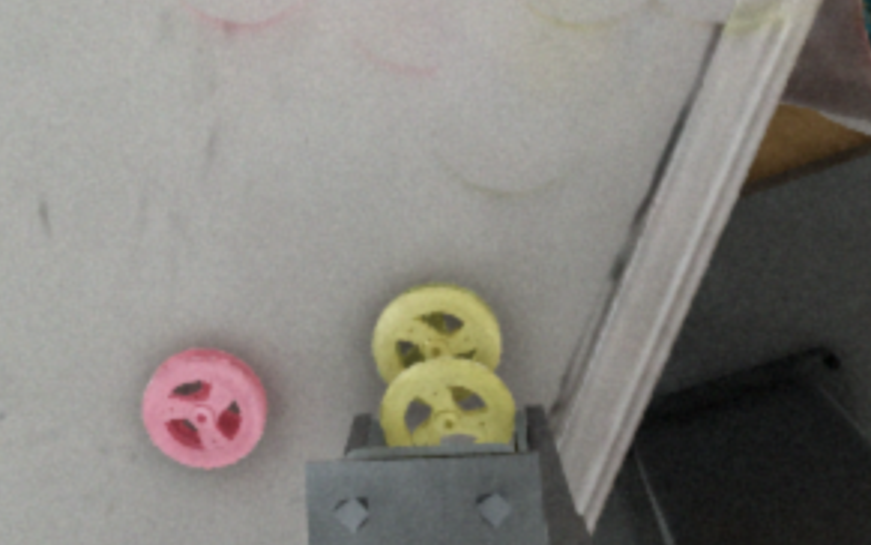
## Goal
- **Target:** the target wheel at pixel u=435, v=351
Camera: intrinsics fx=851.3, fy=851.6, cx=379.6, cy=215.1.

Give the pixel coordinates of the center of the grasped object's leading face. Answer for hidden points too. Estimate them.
(446, 411)

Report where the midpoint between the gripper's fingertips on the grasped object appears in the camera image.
(450, 440)

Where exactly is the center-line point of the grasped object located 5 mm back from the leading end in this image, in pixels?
(447, 424)

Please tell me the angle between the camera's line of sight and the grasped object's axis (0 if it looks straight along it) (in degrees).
36°

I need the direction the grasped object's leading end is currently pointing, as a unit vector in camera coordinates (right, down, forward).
[0.03, -0.39, 0.92]

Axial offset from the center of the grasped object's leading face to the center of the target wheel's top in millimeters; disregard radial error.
11 mm

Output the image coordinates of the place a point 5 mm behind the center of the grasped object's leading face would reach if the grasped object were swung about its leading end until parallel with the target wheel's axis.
(447, 423)

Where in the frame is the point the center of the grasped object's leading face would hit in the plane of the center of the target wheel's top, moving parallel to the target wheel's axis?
(445, 387)

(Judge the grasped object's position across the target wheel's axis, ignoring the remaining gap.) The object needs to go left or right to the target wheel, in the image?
Left

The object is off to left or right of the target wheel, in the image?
Right

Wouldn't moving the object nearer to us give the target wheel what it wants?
Yes

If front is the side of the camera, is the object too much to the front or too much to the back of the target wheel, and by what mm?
Too much to the back, 10 mm.
